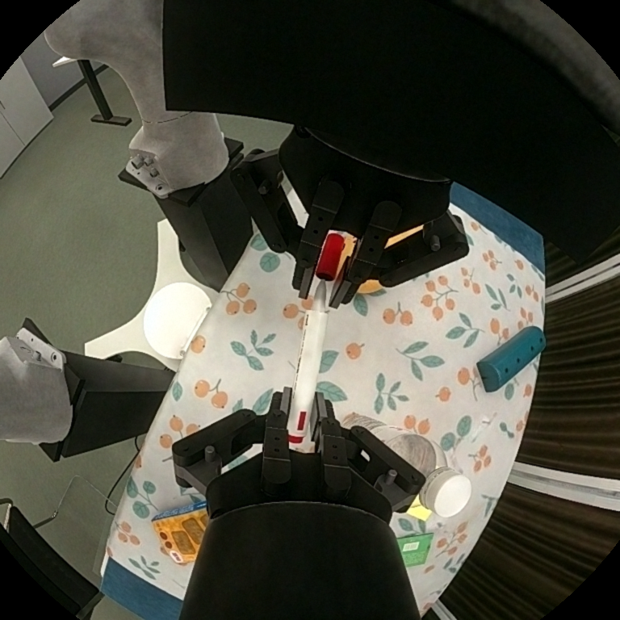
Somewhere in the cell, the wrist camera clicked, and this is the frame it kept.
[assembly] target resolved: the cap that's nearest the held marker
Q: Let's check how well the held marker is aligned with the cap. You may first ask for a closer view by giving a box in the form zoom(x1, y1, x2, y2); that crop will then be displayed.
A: zoom(280, 230, 380, 330)
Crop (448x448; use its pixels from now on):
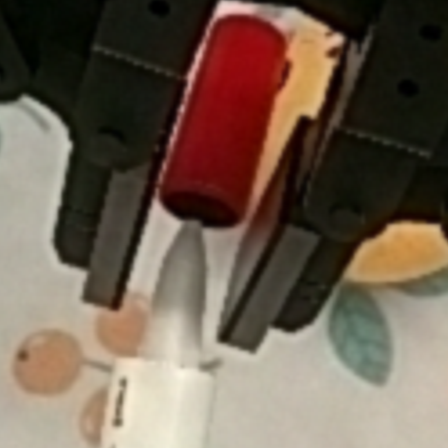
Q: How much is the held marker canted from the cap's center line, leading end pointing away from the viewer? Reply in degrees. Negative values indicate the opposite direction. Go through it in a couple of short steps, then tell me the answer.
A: If it were straight, the held marker would be seen about 66° from end-on
It's seen about 77° from end-on
Its rear end leans 77 - 66 = 11° away from the viewer, so its leading end points toward the viewer
Answer: -11
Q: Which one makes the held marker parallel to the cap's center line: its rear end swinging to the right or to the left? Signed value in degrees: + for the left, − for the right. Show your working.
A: Leading end at (192, 221)
30 mm back along its center line: (163, 392)
If it were straight, that would be at (146, 382)
The difference has a component of 18.8 px to the right
At about 6.0 px/mm, that's 18.8 / 6.0 = 3.1 mm
Its rear end leans asin(3.1 / 30) = 6° that way, so its leading end points to the left
Answer: 6
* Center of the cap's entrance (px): (200, 210)
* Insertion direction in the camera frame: [0.27, -0.92, 0.28]
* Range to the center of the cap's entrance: 20.8 cm
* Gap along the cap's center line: 2.5 mm
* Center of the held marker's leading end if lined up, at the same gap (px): (196, 223)
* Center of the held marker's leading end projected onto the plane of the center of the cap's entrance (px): (196, 208)
